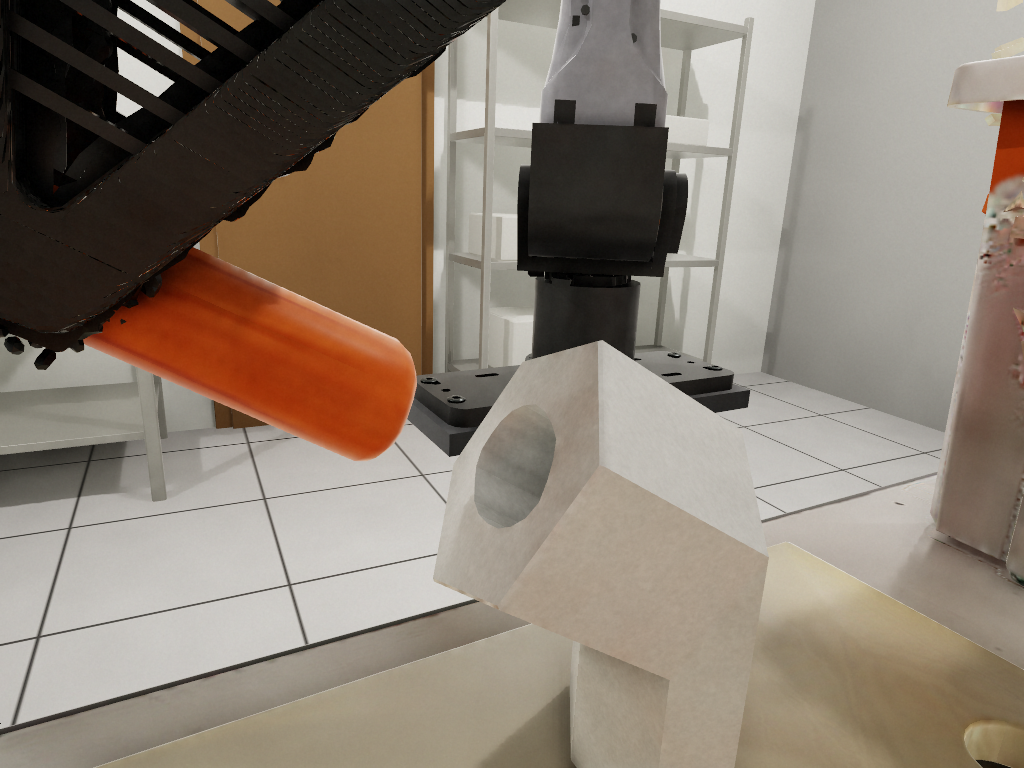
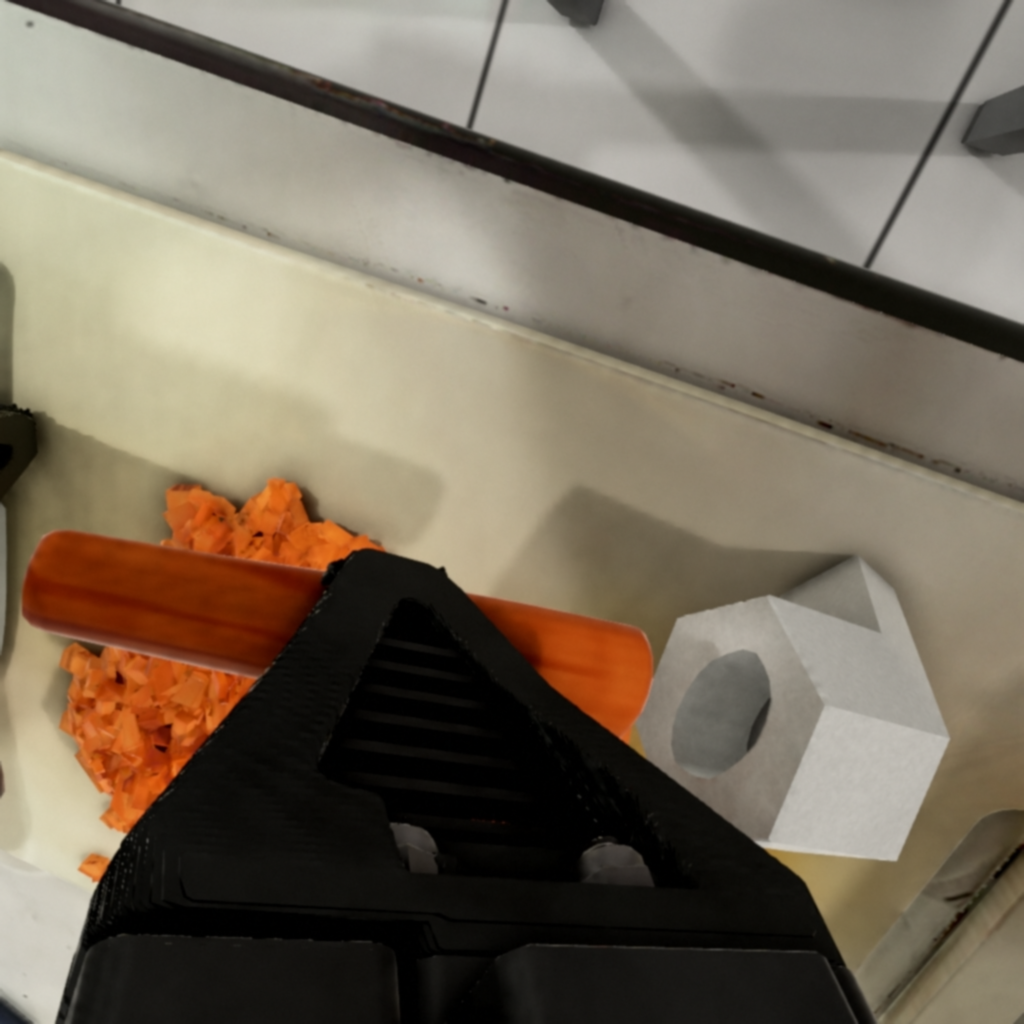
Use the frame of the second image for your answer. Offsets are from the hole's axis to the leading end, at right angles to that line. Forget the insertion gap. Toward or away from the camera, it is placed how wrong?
Too far away from the camera

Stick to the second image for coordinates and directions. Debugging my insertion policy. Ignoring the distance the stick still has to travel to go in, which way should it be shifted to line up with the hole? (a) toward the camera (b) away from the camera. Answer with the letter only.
a

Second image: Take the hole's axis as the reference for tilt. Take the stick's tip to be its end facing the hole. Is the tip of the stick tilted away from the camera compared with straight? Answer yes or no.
no

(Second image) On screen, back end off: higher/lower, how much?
Lower, 2°

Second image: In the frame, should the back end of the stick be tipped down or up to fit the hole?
up

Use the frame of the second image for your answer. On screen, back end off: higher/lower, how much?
Lower, 2°
